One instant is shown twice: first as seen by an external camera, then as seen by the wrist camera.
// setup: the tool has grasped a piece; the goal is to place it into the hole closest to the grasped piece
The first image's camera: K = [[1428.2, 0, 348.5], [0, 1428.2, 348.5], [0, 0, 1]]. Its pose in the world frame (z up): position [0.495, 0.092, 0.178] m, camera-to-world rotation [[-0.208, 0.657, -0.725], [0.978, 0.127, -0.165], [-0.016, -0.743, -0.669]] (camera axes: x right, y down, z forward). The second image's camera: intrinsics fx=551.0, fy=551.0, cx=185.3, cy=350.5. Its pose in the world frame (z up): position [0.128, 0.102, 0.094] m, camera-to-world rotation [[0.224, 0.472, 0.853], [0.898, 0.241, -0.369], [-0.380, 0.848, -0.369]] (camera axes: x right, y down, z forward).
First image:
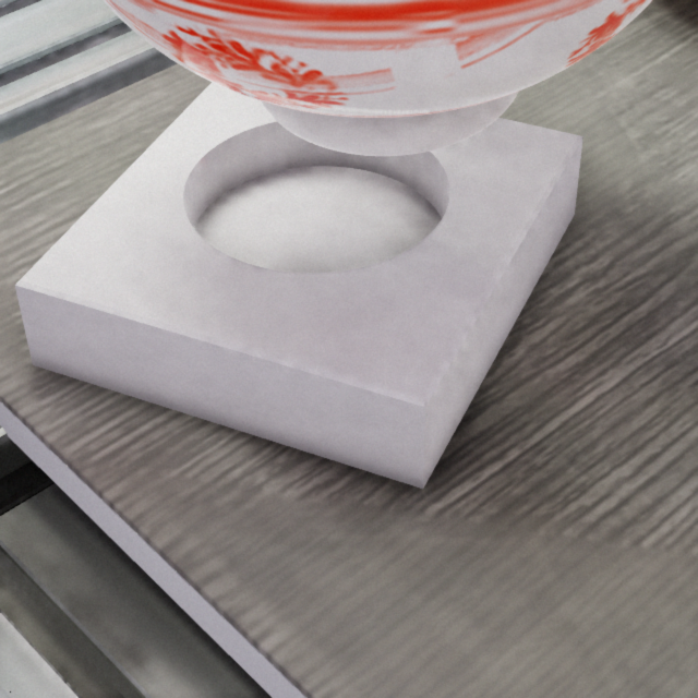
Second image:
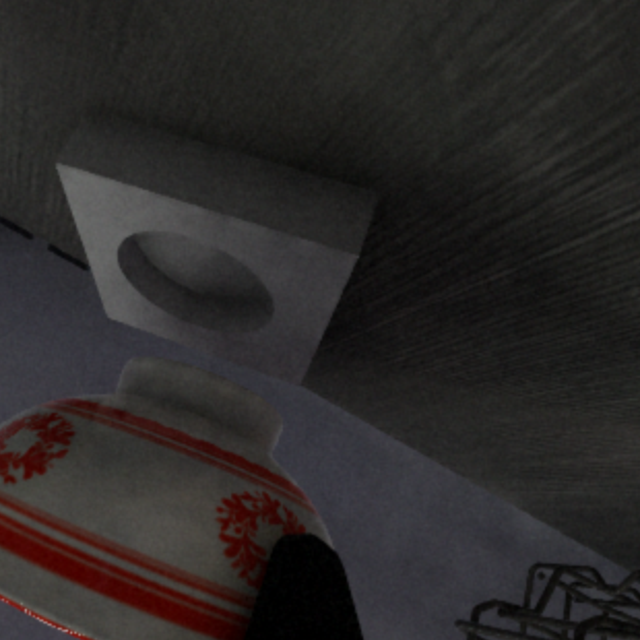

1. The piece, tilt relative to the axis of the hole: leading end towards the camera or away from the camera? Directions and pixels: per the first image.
Away

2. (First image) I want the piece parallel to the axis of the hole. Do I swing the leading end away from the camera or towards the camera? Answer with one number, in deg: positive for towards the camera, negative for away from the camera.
5

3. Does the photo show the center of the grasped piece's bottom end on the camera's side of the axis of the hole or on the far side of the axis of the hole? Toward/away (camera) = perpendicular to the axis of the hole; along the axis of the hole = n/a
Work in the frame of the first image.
Camera's side

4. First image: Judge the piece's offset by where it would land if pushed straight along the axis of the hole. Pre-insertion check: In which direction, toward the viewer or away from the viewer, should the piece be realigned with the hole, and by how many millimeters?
Away from the viewer, 8.1 mm

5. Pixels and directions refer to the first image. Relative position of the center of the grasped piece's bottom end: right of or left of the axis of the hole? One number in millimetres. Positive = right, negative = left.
14.0

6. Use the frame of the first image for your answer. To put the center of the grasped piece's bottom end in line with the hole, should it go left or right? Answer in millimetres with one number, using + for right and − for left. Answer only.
-14.0

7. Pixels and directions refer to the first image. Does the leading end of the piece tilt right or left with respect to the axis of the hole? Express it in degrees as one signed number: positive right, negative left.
2

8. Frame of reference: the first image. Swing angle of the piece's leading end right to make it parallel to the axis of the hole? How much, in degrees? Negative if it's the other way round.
-2

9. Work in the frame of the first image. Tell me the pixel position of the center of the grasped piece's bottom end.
(388, 75)

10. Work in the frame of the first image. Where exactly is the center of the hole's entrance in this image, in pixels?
(316, 189)

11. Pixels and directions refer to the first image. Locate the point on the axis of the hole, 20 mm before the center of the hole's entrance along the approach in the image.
(313, 103)

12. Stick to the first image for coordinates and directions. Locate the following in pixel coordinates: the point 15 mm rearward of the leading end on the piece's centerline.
(386, 4)

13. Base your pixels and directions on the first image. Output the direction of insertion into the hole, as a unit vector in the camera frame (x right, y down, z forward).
[0.02, 0.74, 0.67]

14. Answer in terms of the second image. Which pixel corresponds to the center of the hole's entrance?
(193, 287)

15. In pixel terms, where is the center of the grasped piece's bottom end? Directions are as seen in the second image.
(204, 391)

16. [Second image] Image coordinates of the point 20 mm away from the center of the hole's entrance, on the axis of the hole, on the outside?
(168, 340)

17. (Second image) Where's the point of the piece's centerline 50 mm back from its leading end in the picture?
(138, 560)

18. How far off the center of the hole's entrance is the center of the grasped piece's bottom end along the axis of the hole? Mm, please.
30.9 mm

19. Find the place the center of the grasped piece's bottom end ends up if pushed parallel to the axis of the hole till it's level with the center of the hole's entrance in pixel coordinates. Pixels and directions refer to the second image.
(240, 305)

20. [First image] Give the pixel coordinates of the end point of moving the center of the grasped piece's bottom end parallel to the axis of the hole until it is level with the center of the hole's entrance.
(387, 212)

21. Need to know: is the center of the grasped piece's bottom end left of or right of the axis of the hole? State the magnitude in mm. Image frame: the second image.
Right, 16.1 mm
